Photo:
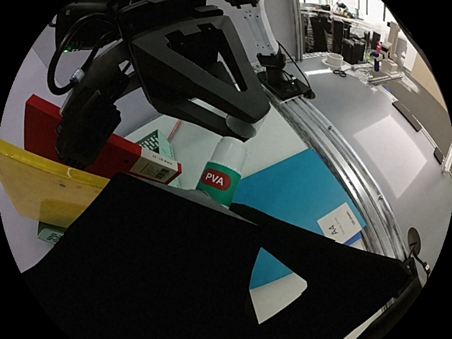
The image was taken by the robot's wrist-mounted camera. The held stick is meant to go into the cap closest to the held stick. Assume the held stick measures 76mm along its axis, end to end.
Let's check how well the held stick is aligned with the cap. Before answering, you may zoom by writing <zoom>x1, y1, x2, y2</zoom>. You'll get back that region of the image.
<zoom>170, 70, 290, 190</zoom>
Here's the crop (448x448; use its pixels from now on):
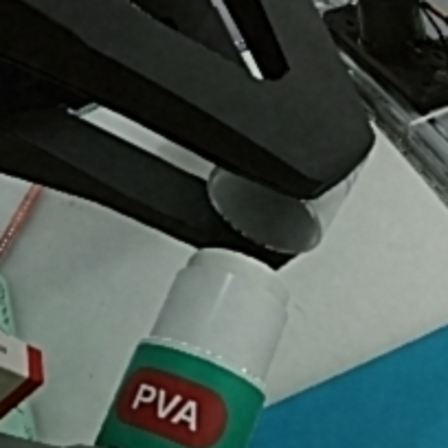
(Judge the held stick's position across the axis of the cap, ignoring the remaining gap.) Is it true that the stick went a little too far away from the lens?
Yes
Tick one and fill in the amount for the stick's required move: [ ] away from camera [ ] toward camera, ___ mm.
Toward camera, 2 mm
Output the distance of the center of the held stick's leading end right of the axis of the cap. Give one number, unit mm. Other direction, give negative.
2
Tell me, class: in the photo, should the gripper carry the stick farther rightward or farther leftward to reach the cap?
It should carry it farther leftward.
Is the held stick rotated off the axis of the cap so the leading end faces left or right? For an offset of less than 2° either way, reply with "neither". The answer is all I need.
left
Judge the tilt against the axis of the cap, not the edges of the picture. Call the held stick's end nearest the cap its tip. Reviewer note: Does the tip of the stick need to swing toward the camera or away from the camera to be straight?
The tip needs to swing 3° away from the camera.
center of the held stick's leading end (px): (241, 274)
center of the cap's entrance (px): (263, 211)
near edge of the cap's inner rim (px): (280, 182)
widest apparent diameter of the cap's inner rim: 118 px
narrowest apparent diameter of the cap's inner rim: 61 px
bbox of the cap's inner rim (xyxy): [211, 168, 316, 250]
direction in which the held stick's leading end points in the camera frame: [0.37, -0.90, 0.22]
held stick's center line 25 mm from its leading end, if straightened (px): (151, 418)
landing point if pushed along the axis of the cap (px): (272, 225)
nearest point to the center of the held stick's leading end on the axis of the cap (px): (231, 260)
